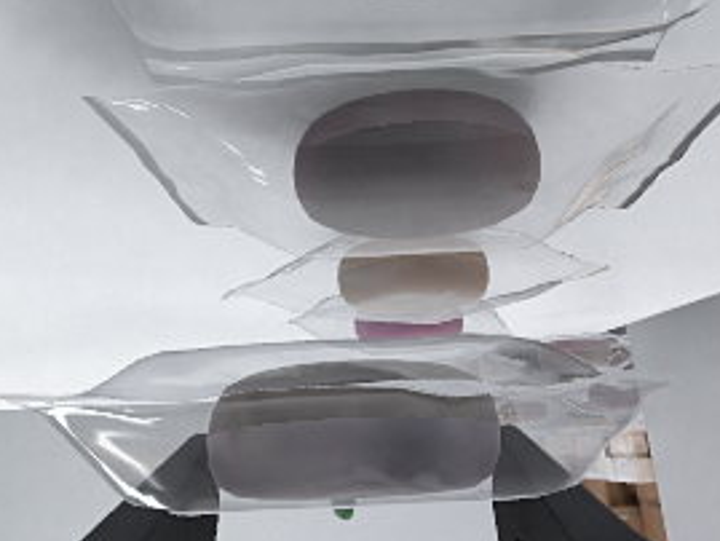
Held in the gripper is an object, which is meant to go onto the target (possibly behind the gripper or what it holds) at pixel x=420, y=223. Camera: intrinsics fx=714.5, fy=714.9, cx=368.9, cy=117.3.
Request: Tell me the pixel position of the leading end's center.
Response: (351, 368)
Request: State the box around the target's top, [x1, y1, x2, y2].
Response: [249, 162, 608, 265]
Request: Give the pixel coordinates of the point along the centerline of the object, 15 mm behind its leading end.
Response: (354, 479)
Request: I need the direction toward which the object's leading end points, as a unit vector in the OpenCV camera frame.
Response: [-0.04, -0.87, 0.48]
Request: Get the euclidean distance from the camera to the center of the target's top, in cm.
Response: 11.9 cm
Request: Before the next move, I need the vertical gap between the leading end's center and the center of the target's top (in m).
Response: 0.0220 m
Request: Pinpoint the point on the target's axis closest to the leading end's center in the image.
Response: (431, 364)
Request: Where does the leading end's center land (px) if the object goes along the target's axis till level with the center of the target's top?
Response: (347, 226)
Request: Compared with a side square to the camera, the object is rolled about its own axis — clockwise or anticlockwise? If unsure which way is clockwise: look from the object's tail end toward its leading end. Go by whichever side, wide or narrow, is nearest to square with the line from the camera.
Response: anticlockwise
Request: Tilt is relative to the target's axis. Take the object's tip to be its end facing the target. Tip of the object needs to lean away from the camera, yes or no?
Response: No
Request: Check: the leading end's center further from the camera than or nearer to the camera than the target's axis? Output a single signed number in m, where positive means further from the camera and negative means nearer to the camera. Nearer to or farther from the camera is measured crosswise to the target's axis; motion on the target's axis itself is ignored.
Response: -0.0005
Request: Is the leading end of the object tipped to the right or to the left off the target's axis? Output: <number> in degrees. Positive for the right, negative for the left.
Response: 0
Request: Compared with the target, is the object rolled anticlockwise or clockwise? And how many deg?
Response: clockwise, 1°
